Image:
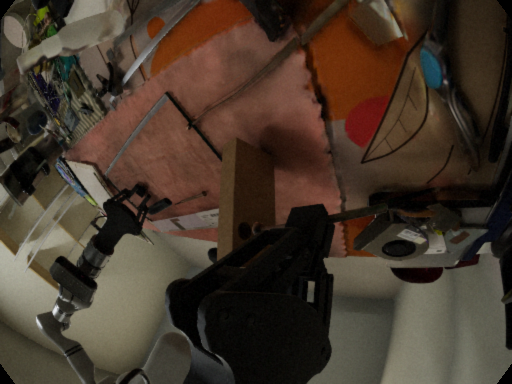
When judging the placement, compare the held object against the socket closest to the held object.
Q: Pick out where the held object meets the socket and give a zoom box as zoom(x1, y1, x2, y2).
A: zoom(190, 180, 290, 280)
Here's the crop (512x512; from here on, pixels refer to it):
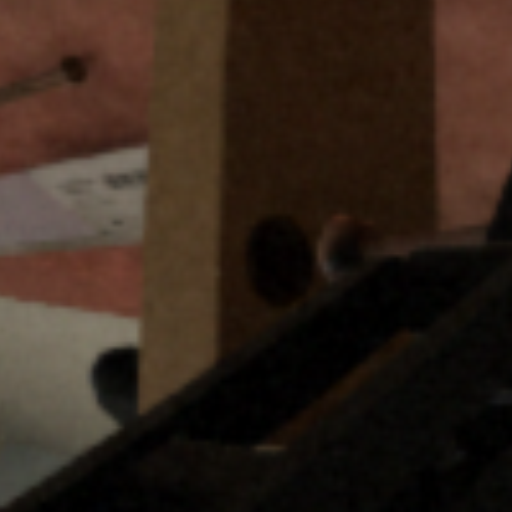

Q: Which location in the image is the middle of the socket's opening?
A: (280, 261)

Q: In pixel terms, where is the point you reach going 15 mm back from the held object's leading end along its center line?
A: (439, 238)

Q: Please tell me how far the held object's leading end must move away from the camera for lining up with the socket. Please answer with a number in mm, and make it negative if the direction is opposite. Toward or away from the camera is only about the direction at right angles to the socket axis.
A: 8

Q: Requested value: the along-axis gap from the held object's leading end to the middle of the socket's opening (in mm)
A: 18 mm

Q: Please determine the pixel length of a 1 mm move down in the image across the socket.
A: 7.2

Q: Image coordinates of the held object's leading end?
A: (336, 256)

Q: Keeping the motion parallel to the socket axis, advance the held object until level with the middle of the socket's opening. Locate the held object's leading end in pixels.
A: (239, 268)

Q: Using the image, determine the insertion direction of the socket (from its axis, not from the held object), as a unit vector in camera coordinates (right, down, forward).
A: [-0.73, 0.22, 0.65]
